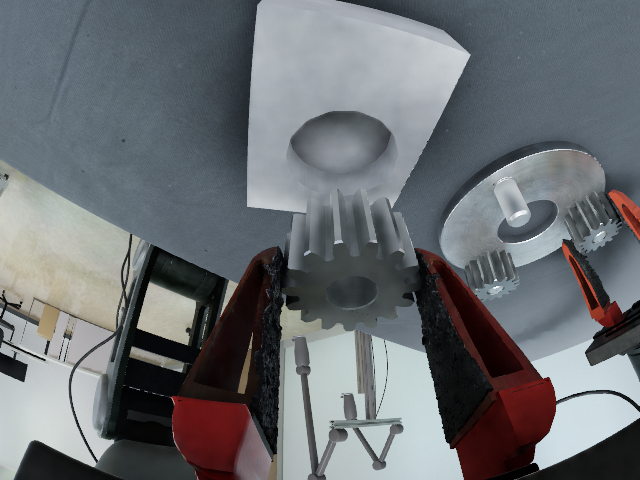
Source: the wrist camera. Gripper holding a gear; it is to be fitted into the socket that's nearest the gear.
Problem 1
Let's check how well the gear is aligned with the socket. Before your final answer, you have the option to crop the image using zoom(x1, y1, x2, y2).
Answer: zoom(120, 50, 470, 400)
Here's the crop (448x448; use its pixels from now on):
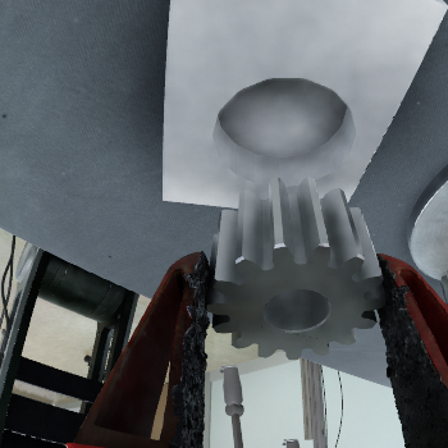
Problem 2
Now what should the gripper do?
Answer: Tilt the gear's tail end 14° to the far side, pivoting on its leading end. Move the gear 0.9 mm right and 11.3 mm to the near side. Then push it straight in.
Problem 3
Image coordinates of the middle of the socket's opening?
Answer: (284, 138)
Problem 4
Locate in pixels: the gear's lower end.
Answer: (290, 241)
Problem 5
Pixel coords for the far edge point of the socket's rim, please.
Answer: (289, 186)
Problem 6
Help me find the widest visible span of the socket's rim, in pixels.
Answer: 142 px
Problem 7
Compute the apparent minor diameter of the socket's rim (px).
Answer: 109 px
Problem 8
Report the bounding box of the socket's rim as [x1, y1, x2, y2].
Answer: [213, 78, 354, 187]
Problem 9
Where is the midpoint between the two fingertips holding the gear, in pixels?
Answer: (290, 274)
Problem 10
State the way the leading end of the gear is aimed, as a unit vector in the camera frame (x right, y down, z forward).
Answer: [0.00, -0.66, 0.75]
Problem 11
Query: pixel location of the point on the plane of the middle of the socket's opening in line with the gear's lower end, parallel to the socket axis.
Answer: (284, 165)
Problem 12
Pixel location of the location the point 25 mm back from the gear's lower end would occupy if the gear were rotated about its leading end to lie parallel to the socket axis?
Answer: (295, 325)
